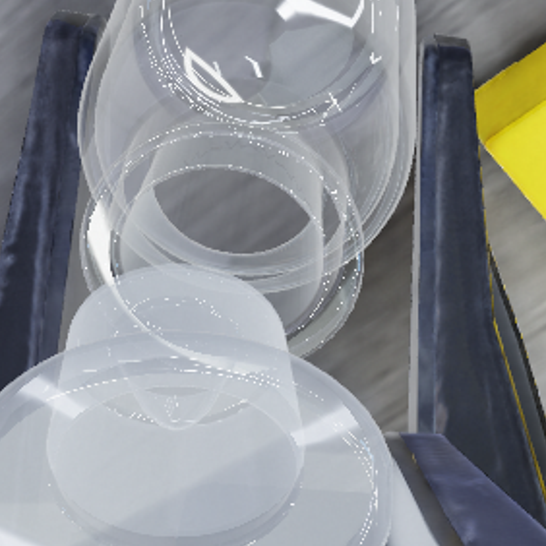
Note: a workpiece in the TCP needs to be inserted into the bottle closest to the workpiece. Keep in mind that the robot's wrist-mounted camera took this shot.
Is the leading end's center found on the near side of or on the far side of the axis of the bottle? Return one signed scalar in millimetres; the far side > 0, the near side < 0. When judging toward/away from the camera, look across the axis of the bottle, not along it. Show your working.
Leading end at (176, 348), bottle at (219, 262)
Gap along the axis ≈ 29.6 mm
Pushed straight in, it lands at (208, 205)
Its miss has a component of 53.5 px to the near side
Scale that way ≈ 7.63 px/mm
Offset = 53.5 / 7.63 = 7.0 mm
So: -7.0
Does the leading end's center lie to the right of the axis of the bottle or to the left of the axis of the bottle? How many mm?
Left, 2.6 mm
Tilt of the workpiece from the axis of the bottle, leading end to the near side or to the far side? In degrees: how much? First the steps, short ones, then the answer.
If it were straight, the workpiece would be seen about 34° from end-on
It's seen about 42° from end-on
Its tail end leans 42 - 34 = 8° to the far side, so its leading end points to the near side
So: Near side, 8°
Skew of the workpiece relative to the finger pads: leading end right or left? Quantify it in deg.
0°
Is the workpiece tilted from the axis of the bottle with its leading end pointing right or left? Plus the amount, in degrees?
Left, 8°
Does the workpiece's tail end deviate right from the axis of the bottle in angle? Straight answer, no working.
Yes
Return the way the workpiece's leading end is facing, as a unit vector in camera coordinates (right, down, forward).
[-0.01, -0.68, 0.74]
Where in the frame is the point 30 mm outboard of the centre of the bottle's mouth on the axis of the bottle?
(190, 413)
